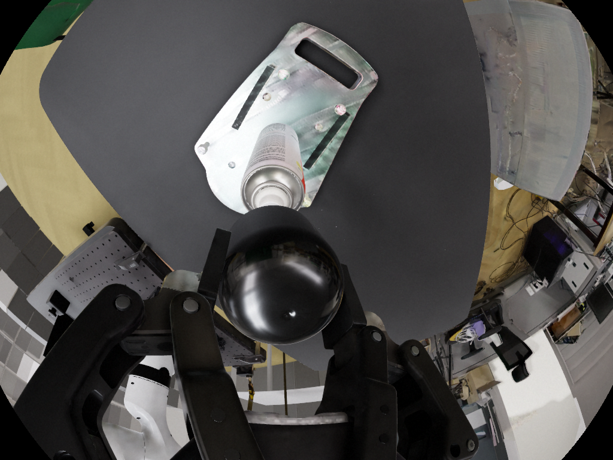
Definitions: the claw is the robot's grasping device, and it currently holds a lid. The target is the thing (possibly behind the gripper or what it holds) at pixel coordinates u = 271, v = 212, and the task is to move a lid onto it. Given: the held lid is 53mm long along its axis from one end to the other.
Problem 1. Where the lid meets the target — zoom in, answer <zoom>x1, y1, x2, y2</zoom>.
<zoom>140, 140, 400, 400</zoom>
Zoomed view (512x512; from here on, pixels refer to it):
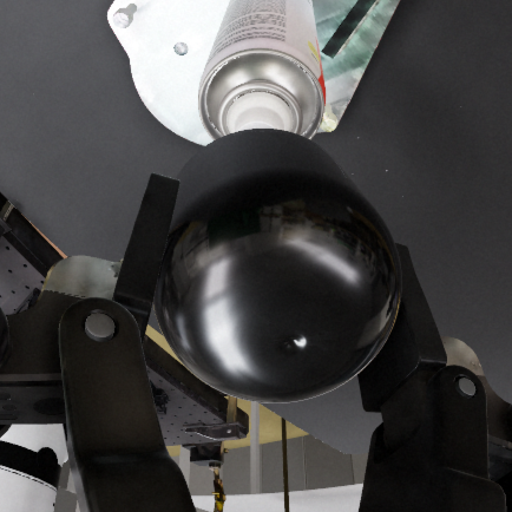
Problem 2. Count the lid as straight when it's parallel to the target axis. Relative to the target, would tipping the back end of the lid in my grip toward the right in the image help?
No
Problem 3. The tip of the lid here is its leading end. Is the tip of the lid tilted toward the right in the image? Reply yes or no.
no
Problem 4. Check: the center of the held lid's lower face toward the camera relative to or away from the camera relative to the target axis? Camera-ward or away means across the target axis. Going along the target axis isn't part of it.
Toward
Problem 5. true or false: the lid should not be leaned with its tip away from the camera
true
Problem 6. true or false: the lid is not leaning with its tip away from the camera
false
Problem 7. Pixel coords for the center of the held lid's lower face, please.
[261, 223]
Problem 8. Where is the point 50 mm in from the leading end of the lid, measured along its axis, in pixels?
[290, 334]
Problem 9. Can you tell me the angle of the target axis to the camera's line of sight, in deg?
34°
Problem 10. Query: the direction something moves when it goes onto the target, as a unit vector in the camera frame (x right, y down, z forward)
[-0.08, -0.62, 0.78]
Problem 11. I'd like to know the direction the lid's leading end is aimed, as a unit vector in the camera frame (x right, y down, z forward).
[-0.23, -0.31, 0.92]
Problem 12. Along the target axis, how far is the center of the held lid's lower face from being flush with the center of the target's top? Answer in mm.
45 mm
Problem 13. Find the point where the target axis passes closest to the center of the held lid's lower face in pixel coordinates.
[251, 232]
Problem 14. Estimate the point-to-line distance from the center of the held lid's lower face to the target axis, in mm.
5 mm
